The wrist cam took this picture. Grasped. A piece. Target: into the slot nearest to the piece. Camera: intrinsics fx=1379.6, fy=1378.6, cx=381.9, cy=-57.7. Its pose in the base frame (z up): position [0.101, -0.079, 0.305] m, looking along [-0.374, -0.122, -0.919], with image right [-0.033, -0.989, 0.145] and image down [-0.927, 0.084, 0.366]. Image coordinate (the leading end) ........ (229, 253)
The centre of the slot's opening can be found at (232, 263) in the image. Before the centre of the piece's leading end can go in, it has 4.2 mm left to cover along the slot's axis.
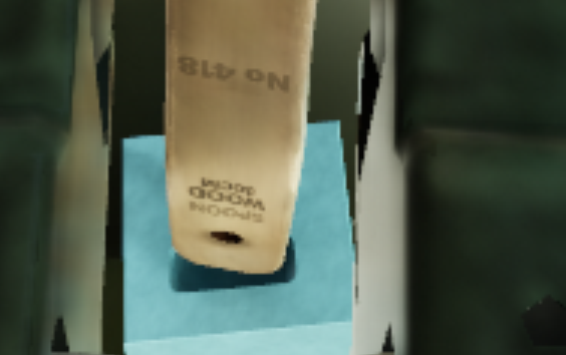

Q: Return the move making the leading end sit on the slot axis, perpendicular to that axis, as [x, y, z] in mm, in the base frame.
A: [-0.1, -0.4, 0.2]
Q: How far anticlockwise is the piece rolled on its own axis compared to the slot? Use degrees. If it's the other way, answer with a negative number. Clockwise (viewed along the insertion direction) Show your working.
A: Across its leading end, its midline runs from (196, 247) to (262, 259)
Matched to the slot, that would run from (195, 255) to (263, 250)
So it's rolled about 15° clockwise
Answer: -15
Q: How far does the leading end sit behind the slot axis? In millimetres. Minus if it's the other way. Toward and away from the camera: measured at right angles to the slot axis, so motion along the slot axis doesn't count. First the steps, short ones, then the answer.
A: Leading end at (229, 253), slot at (232, 263)
Gap along the axis ≈ 4.2 mm
Pushed straight in, it lands at (230, 262)
Its miss has a component of 1.4 px away from the viewer
Scale that way ≈ 4.74 px/mm
Offset = 1.4 / 4.74 = 0.3 mm
Answer: +0.3
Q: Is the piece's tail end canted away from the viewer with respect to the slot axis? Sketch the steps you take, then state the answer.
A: If it were straight, the piece would be seen about 25° from end-on
It's seen about 17° from end-on
Its tail end leans 25 - 17 = 8° toward the viewer, so its leading end points away from the viewer
Answer: no
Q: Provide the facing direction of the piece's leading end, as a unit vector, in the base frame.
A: [-0.78, 0.04, -0.62]
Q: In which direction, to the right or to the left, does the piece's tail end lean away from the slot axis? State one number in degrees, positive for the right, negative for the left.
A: +2
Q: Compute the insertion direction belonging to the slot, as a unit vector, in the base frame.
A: [-0.86, 0.00, -0.51]
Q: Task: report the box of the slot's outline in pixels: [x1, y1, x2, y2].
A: [168, 233, 297, 294]
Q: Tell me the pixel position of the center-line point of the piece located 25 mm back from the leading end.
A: (230, 210)
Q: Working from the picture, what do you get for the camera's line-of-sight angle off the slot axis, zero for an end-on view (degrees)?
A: 25
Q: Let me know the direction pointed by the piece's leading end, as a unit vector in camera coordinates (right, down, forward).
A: [-0.11, 0.50, 0.86]
